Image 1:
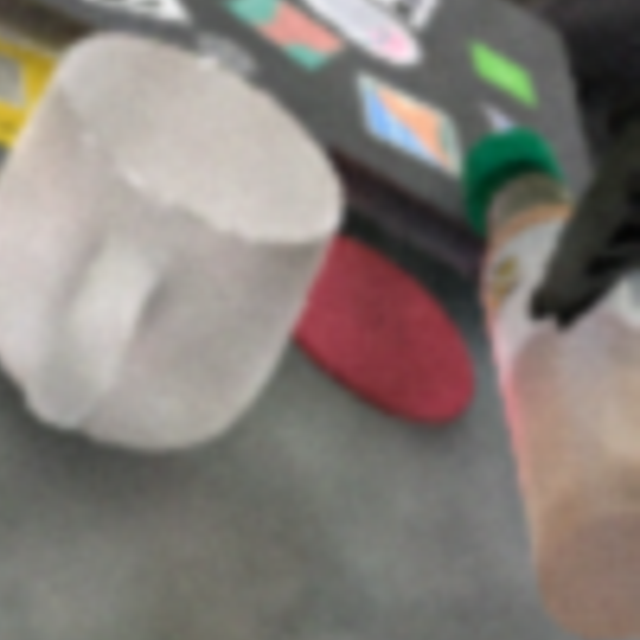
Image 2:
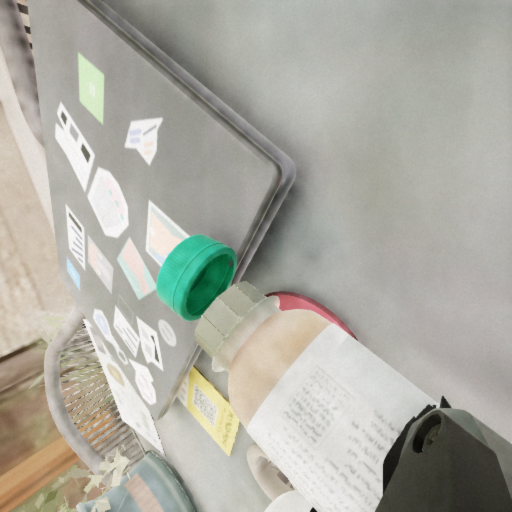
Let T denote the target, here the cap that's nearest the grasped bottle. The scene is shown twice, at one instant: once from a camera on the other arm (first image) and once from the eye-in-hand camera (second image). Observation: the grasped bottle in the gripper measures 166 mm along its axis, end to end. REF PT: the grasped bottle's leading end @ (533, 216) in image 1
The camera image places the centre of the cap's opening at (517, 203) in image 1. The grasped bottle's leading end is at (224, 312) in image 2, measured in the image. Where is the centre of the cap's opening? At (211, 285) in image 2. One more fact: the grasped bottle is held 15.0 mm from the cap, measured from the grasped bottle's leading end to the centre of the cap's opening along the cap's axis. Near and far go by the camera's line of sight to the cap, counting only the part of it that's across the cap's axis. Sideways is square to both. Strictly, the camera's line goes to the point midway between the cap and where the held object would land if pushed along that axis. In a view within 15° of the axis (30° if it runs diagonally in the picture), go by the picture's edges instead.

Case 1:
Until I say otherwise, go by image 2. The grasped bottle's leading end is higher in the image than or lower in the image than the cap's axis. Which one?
Lower
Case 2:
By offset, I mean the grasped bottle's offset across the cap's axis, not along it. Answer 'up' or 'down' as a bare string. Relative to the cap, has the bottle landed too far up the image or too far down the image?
down
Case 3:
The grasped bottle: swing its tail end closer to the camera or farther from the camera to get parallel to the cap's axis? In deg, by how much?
Farther, 0.8°
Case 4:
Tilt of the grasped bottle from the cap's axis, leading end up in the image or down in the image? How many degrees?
Up, 7.9°
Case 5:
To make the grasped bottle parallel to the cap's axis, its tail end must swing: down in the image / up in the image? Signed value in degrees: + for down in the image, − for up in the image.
-7.9
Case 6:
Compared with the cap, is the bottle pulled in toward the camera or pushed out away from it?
Pulled in
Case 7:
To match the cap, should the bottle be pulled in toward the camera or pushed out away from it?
Pushed out
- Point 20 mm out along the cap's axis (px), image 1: (528, 243)
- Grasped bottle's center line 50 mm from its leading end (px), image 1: (560, 308)
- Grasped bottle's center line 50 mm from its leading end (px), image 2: (313, 394)
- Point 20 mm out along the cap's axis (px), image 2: (244, 306)
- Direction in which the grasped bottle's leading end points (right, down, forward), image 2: [-0.72, -0.56, 0.41]
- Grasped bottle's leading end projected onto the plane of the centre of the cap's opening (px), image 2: (200, 295)
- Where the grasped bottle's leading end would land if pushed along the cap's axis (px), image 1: (524, 186)
